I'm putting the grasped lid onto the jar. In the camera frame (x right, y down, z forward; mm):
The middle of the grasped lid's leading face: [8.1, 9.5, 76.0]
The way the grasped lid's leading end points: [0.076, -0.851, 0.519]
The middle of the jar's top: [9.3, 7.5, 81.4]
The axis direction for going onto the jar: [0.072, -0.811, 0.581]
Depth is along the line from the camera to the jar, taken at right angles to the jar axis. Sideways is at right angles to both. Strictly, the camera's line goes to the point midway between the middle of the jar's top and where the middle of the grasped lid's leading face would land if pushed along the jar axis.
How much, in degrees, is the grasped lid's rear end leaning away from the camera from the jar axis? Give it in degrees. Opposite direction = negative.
4
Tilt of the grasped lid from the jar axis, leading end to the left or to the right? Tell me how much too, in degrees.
1° right
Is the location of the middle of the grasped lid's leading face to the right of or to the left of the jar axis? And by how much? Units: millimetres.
0.5 mm left
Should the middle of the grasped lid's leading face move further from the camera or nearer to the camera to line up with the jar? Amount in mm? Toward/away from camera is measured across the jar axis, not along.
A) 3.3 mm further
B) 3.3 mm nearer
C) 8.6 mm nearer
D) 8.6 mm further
A
